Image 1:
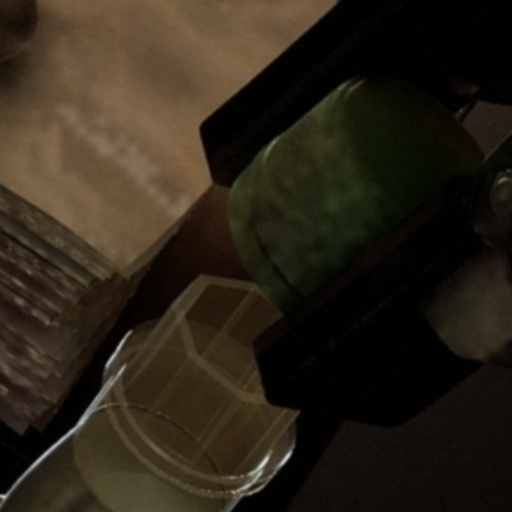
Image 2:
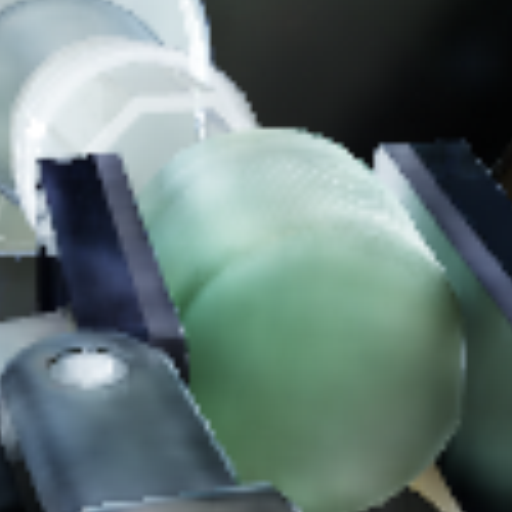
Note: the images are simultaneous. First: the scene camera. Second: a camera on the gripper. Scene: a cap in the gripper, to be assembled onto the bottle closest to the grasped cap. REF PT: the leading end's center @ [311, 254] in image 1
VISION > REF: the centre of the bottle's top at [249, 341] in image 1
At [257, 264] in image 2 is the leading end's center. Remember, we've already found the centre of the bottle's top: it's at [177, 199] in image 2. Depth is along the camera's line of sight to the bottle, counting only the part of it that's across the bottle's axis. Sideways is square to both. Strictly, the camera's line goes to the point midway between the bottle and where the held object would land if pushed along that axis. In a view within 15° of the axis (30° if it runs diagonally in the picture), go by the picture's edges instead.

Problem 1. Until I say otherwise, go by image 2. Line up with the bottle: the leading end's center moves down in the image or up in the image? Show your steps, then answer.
Leading end at [257, 264], bottle at [177, 199]
Gap along the axis ≈ 12.2 mm
Pushed straight on, it lands at [213, 226]
Its miss has a component of 28.3 px down in the image
Scale that way ≈ 10.81 px/mm
Offset = 28.3 / 10.81 = 2.6 mm
Answer: up

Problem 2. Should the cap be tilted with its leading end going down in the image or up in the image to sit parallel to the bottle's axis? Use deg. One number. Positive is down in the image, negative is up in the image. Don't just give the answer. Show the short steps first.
Leading end at [257, 264]
20 mm back along its center line: [314, 378]
If it were straight, that would be at [345, 341]
The difference has a component of 36.7 px down in the image
At about 13.1 px/mm, that's 36.7 / 13.1 = 2.8 mm
Its back end leans asin(2.8 / 20) = 8° that way, so its leading end points up in the image
Answer: +8

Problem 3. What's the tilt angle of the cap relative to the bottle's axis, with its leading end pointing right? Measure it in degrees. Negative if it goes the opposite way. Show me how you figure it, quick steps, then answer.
Leading end at [257, 264]
20 mm back along its center line: [314, 378]
If it were straight, that would be at [345, 341]
The difference has a component of 29.2 px left
At about 12.6 px/mm, that's 29.2 / 12.6 = 2.3 mm
Its back end leans asin(2.3 / 20) = 7° that way, so its leading end points right
Answer: +7
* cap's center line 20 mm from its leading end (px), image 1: [423, 161]
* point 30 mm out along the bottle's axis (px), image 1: [378, 172]
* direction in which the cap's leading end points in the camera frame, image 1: [-0.61, 0.53, 0.59]
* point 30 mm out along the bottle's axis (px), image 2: [291, 301]
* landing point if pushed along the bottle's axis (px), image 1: [260, 320]

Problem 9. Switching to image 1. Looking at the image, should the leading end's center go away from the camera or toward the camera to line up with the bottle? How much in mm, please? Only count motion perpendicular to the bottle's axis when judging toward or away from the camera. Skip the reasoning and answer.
toward, 4.4 mm

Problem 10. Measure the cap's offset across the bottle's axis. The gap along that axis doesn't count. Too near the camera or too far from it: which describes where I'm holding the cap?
Too far from it.
